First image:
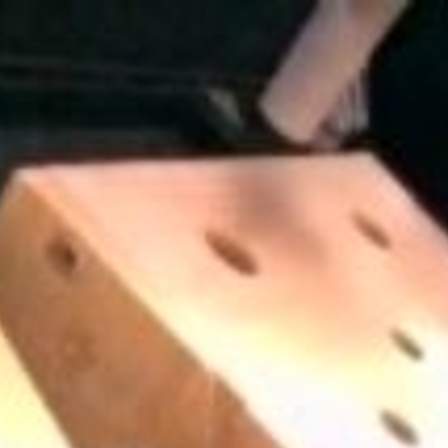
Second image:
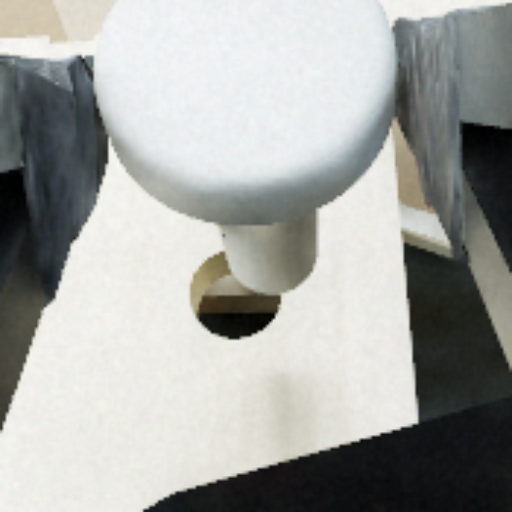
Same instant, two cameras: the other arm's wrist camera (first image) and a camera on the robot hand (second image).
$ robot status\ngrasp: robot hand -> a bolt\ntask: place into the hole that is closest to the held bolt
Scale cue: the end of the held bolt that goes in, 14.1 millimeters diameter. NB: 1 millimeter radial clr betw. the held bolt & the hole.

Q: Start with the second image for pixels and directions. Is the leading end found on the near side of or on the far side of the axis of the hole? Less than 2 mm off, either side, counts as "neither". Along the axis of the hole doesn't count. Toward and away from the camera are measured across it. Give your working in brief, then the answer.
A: The second image: leading end at (272, 252), hole at (235, 292)
The first image: leading end at (282, 123), hole at (230, 251)
Let g be the gap along the axis, d the offset away from the second image's camera, and s the offset to the right in the second image
s ≈ 7.2 mm
In the second image it looks 4.5 mm out along the axis: 0.36 g + 0.93 d - 0.05 s = 4.5
In the first image it looks 28.9 mm out along the axis: 0.94 g - 0.33 d + 0.04 s = 28.9
Solving: g = 28.4 mm, d = -5.8 mm
=> Near side
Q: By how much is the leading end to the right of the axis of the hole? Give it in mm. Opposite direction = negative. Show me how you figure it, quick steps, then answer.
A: Leading end at (272, 252), hole at (235, 292)
Gap along the axis ≈ 28.3 mm
Pushed straight in, it lands at (282, 315)
Its miss has a component of 41.2 px right
Scale that way ≈ 5.74 px/mm
Offset = 41.2 / 5.74 = 7.2 mm
=> 7.2
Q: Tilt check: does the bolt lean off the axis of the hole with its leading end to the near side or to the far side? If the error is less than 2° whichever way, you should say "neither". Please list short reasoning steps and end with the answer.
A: Leading end at (272, 252)
50 mm back along its center line: (245, 74)
If it were straight, that would be at (246, 80)
The difference has a component of 6.8 px to the far side
At about 7.52 px/mm, that's 6.8 / 7.52 = 0.9 mm
Its top leans asin(0.9 / 50) = 1° that way, so its leading end points to the near side
=> neither
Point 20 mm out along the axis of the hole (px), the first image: (278, 180)
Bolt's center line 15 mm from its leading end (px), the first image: (321, 64)
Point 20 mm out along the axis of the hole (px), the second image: (224, 248)
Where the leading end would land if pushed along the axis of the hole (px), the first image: (215, 225)
